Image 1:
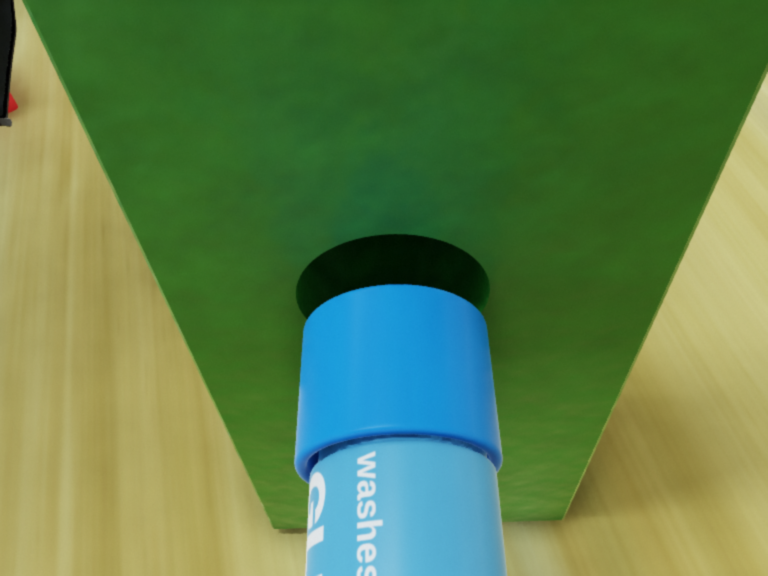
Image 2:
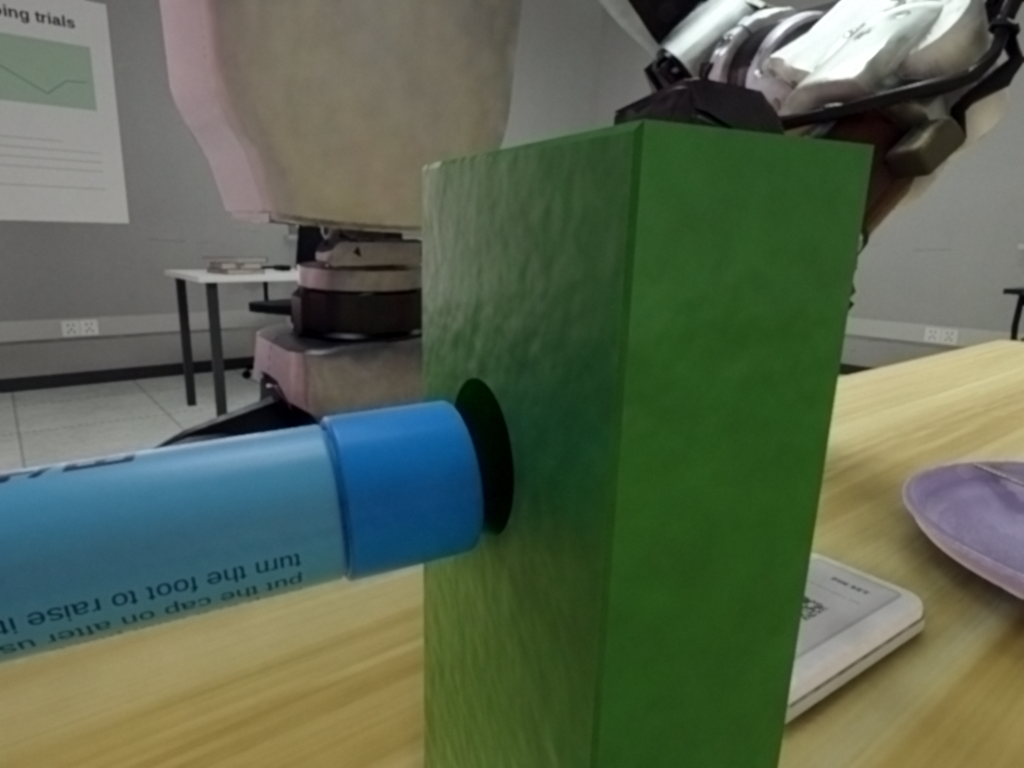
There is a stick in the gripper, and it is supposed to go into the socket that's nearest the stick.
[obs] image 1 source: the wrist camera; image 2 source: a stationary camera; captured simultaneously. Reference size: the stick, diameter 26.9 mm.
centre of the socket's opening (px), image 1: (392, 296)
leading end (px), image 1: (394, 332)
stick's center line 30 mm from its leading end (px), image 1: (400, 544)
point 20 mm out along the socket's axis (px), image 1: (396, 421)
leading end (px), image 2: (455, 475)
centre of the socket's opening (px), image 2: (479, 456)
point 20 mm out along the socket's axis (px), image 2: (364, 472)
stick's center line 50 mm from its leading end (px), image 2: (123, 540)
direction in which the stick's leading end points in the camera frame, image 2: [0.91, -0.13, 0.40]
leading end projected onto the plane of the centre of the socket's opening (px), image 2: (479, 471)
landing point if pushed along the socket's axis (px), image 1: (394, 307)

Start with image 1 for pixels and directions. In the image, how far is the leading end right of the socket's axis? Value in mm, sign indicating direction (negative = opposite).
0.1

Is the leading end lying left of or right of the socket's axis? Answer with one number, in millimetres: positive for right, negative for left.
0.1

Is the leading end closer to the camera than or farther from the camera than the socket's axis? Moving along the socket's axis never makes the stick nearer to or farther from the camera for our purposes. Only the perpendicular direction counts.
farther

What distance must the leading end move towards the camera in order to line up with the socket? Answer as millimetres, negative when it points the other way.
2.7

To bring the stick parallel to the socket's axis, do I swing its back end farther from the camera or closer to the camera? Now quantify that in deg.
closer, 3°

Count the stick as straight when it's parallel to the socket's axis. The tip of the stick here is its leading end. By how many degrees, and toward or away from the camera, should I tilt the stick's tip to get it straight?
3 degrees, away from the camera.
